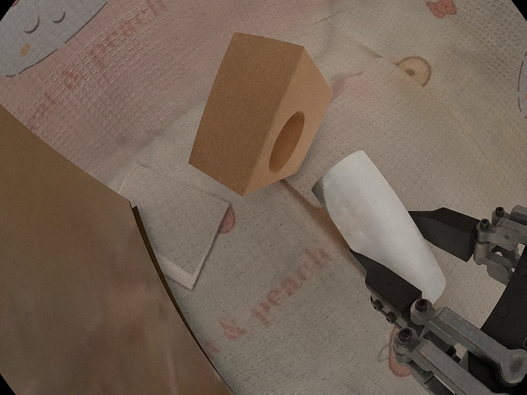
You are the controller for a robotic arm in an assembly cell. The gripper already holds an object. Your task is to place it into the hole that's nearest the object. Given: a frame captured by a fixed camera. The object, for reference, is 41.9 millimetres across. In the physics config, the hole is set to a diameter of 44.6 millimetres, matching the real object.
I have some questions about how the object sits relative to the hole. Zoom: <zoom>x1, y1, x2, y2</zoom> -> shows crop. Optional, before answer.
<zoom>240, 50, 490, 300</zoom>
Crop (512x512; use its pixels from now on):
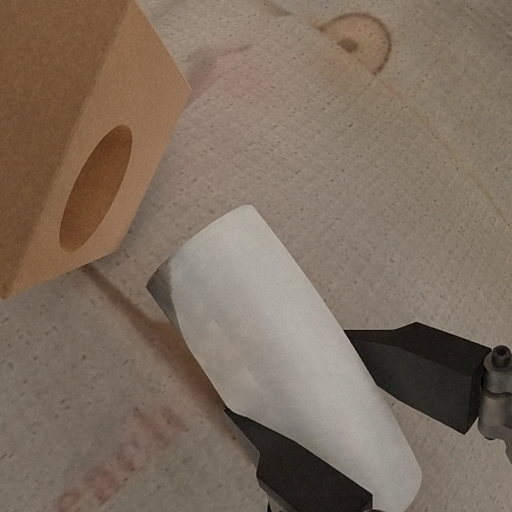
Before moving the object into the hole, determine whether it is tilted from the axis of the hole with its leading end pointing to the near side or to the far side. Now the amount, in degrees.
far side, 9°
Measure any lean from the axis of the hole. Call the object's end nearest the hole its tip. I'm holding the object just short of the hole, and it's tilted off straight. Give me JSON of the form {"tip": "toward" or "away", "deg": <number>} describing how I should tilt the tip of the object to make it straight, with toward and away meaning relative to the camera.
{"tip": "toward", "deg": 9}
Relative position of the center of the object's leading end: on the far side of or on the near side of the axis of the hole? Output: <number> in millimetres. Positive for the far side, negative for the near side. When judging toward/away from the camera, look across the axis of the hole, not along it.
5.7
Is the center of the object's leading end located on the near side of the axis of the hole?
no
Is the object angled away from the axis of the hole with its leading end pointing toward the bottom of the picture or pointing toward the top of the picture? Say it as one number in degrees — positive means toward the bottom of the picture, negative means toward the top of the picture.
-24
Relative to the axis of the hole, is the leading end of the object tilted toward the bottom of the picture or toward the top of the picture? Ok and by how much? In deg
up, 24°
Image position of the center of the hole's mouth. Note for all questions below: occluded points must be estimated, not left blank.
(98, 190)
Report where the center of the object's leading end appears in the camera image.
(200, 248)
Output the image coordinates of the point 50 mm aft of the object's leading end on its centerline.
(293, 382)
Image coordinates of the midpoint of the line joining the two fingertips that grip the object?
(274, 374)
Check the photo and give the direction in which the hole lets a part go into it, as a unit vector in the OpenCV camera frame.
[-0.83, -0.49, 0.27]
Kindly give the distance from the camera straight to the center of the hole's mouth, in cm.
14.1 cm
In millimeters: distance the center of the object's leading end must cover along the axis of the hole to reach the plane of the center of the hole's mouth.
35.9 mm
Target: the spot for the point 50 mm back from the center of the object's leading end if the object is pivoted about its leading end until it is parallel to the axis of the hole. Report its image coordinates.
(335, 327)
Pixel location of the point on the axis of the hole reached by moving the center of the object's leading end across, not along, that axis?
(202, 243)
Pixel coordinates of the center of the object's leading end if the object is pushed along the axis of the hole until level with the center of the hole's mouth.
(101, 196)
